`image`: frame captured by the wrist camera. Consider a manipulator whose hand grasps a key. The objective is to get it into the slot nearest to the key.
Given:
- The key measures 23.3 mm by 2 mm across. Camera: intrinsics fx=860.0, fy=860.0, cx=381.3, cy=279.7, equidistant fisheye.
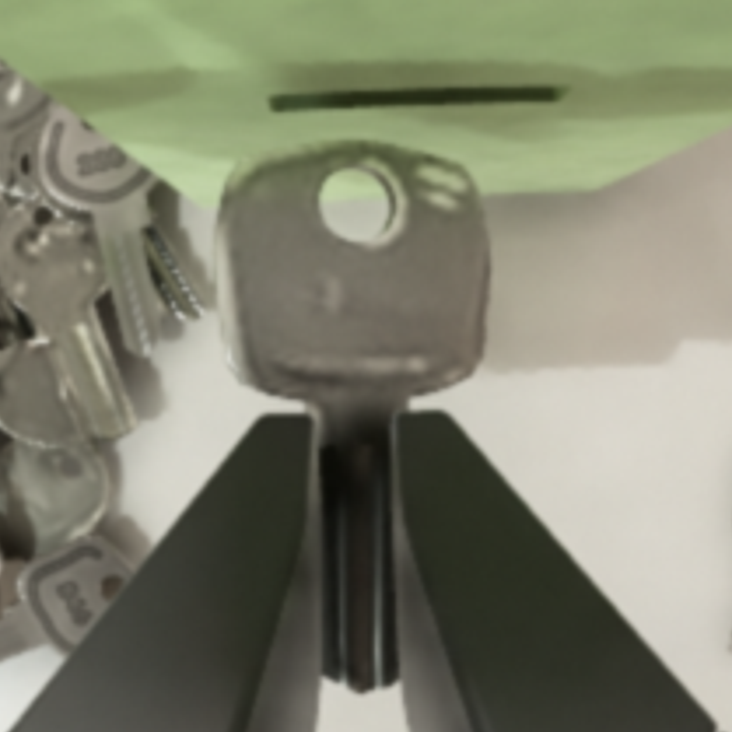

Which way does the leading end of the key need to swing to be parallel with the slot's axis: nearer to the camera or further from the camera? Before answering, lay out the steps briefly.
If it were straight, the key would be seen about 79° from end-on
It's seen about 77° from end-on
Its back end leans 79 - 77 = 2° nearer to the camera, so its leading end points further from the camera
Final answer: Nearer

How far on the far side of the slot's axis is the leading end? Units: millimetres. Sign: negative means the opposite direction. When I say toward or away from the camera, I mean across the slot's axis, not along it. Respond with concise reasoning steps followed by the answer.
Leading end at [354, 140], slot at [420, 97]
Gap along the axis ≈ 5.0 mm
Pushed straight in, it lands at [352, 82]
Its miss has a component of 18.5 px nearer to the camera
Scale that way ≈ 2.81 px/mm
Offset = 18.5 / 2.81 = 6.6 mm
Final answer: -6.6

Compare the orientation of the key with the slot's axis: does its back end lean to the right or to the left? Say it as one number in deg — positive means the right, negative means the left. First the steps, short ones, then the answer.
Leading end at [354, 140]
30 mm back along its center line: [363, 503]
If it were straight, that would be at [374, 500]
The difference has a component of 10.6 px to the left
At about 12.09 px/mm, that's 10.6 / 12.09 = 0.9 mm
Its back end leans asin(0.9 / 30) = 2° that way, so its leading end points to the right
Final answer: -2

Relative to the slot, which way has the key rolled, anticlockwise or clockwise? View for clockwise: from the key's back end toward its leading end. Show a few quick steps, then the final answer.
Across its leading end, its midline runs from [257, 137] to [447, 144]
Matched to the slot, that would run from [256, 142] to [452, 139]
So it's rolled about 13° clockwise
Final answer: Clockwise

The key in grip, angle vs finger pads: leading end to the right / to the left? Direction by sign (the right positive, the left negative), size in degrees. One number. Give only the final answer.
0

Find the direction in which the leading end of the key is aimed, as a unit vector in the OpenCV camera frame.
[-0.02, -1.00, 0.07]

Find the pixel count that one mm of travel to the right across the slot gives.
10.9

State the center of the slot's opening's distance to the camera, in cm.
7.9 cm

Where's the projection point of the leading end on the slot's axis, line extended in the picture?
[423, 150]
